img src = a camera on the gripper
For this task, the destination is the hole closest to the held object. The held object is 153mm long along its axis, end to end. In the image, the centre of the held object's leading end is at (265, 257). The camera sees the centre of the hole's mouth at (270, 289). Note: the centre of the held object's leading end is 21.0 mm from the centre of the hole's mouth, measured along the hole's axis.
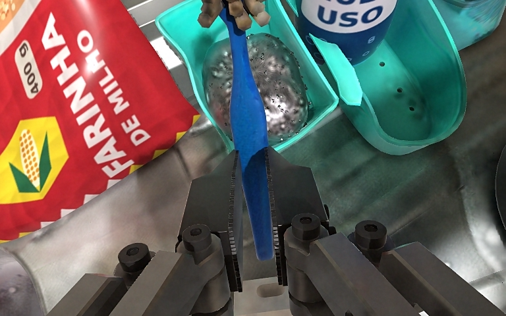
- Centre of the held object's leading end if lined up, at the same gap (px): (266, 256)
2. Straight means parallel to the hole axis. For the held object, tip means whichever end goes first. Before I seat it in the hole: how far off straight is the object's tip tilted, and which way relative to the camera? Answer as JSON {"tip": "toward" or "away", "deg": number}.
{"tip": "away", "deg": 27}
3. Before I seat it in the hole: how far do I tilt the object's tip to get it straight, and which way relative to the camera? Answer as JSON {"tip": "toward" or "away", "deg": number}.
{"tip": "toward", "deg": 27}
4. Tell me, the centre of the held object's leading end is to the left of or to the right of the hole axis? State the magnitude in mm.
0.3 mm left
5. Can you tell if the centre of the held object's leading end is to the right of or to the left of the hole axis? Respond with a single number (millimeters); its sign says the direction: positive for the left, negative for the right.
0.3
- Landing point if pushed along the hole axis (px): (270, 290)
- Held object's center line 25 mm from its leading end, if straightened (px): (259, 214)
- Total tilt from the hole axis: 27°
